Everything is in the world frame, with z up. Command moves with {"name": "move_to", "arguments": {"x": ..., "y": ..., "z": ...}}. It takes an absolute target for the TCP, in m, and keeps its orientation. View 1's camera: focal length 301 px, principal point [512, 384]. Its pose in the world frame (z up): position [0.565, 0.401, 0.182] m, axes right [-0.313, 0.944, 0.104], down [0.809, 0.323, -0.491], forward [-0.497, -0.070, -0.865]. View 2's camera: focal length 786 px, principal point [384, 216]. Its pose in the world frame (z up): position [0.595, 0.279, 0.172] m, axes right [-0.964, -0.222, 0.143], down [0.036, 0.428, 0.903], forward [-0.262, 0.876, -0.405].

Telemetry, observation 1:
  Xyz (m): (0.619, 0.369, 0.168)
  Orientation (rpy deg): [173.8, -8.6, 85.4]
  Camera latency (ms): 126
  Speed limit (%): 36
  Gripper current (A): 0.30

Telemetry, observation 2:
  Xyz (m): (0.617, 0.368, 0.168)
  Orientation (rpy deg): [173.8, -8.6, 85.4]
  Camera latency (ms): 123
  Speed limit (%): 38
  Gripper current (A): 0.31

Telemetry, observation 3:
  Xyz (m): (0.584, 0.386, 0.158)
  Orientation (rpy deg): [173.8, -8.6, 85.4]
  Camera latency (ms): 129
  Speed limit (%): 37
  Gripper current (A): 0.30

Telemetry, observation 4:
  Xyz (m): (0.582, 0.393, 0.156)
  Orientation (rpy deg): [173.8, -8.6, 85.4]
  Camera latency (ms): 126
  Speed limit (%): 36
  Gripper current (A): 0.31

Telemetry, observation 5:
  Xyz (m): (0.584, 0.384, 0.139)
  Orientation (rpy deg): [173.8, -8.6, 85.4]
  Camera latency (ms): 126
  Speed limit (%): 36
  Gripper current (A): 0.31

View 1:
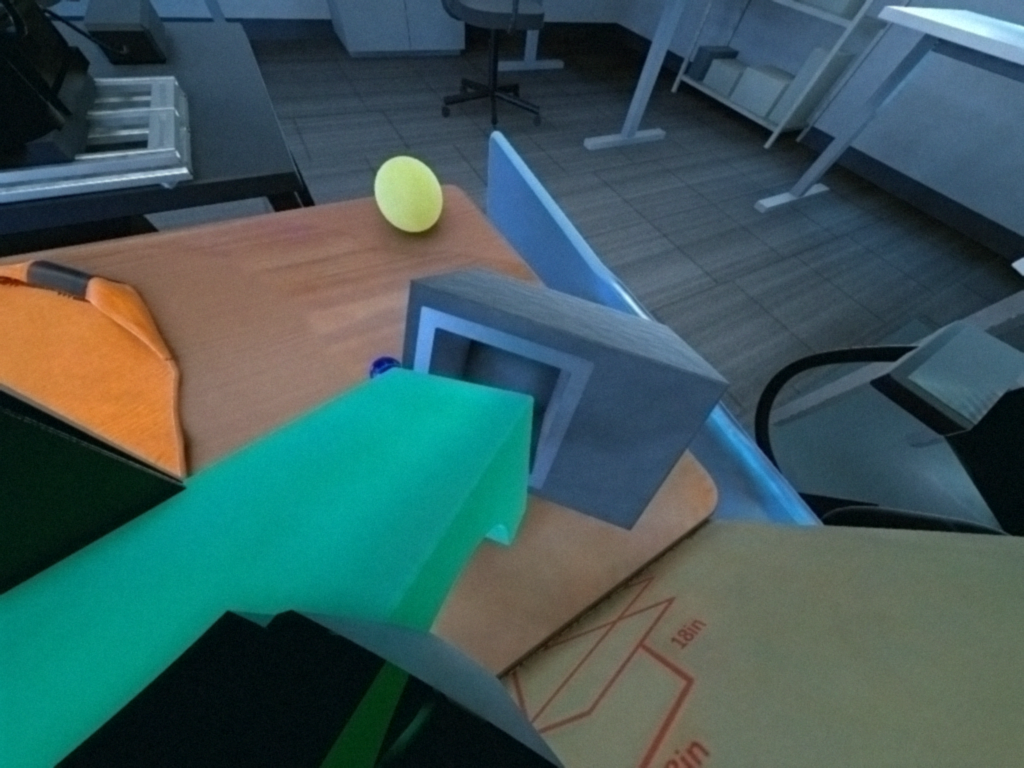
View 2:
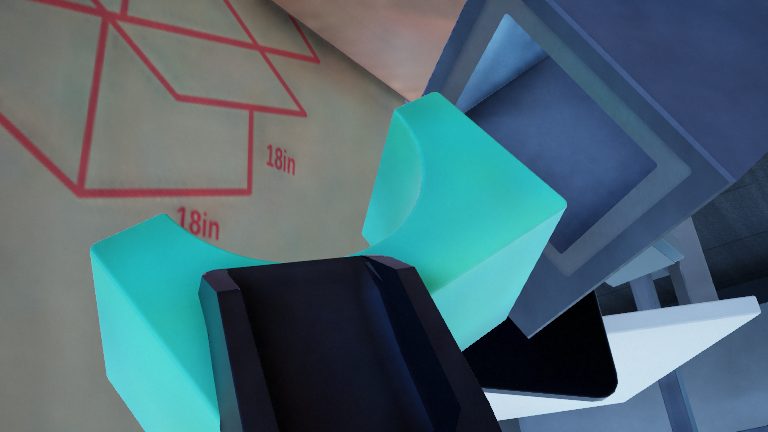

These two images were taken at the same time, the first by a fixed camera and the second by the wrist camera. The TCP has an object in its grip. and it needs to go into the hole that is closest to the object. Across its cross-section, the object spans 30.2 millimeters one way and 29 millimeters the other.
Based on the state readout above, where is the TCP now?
(0.584, 0.384, 0.139)
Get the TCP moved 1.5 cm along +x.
{"name": "move_to", "arguments": {"x": 0.599, "y": 0.384, "z": 0.139}}
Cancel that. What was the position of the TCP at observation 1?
(0.619, 0.369, 0.168)
